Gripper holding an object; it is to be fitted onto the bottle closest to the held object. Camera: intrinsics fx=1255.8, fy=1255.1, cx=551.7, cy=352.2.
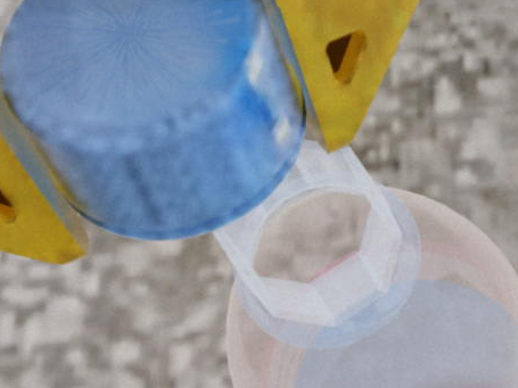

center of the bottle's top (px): (297, 212)
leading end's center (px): (181, 135)
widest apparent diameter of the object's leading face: 260 px
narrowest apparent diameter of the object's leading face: 197 px
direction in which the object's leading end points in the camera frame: [0.06, 0.46, 0.89]
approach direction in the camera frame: [0.07, 0.31, 0.95]
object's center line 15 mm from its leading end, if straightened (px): (135, 74)
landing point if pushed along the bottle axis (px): (262, 243)

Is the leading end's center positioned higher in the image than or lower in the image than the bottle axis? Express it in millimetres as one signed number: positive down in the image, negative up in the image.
5

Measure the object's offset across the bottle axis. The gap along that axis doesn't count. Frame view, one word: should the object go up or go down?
up

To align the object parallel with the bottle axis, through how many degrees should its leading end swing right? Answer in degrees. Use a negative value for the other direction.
1

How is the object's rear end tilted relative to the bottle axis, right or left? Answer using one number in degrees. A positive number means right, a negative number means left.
1

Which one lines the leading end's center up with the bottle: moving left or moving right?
right

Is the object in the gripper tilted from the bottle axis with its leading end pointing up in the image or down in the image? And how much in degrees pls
down, 9°

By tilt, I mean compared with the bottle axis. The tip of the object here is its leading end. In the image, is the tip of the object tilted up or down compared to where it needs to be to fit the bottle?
down
